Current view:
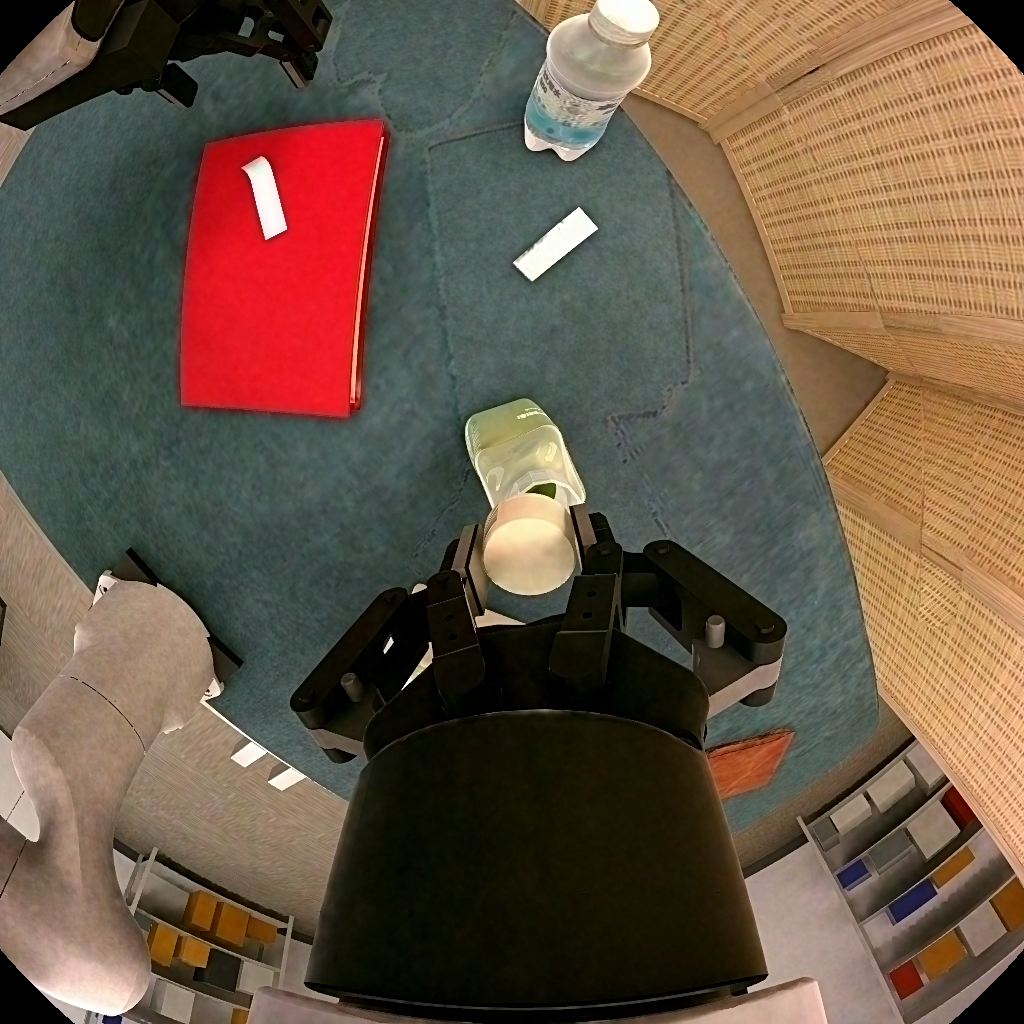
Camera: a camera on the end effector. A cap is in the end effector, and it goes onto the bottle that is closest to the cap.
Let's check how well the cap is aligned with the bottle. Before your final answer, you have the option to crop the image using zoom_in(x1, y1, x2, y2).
zoom_in(430, 420, 620, 610)
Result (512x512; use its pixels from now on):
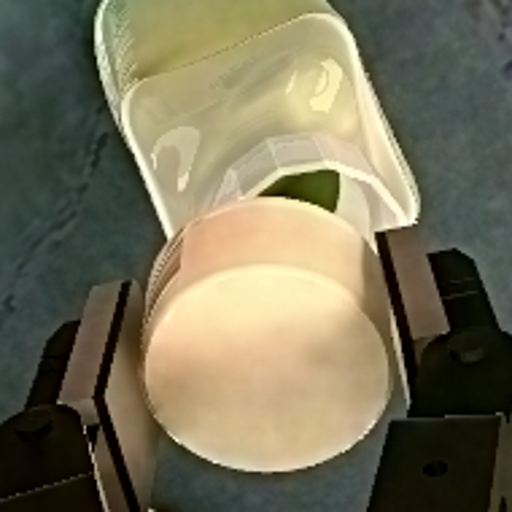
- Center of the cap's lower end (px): (267, 304)
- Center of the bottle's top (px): (315, 253)
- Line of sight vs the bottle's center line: 25°
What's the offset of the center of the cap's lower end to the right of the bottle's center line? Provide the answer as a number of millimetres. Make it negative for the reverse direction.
-10.0
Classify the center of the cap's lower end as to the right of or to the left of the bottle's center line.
Left
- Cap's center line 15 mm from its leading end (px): (266, 358)
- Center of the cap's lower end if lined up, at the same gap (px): (328, 286)
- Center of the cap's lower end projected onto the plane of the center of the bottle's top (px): (258, 270)
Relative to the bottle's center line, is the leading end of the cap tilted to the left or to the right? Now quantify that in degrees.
9° right
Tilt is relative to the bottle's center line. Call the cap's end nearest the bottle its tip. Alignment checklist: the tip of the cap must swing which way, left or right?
left
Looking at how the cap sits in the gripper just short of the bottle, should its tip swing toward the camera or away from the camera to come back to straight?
Its tip should swing 4° away from the camera.
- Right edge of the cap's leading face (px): (385, 275)
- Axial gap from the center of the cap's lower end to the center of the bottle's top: 13.6 mm
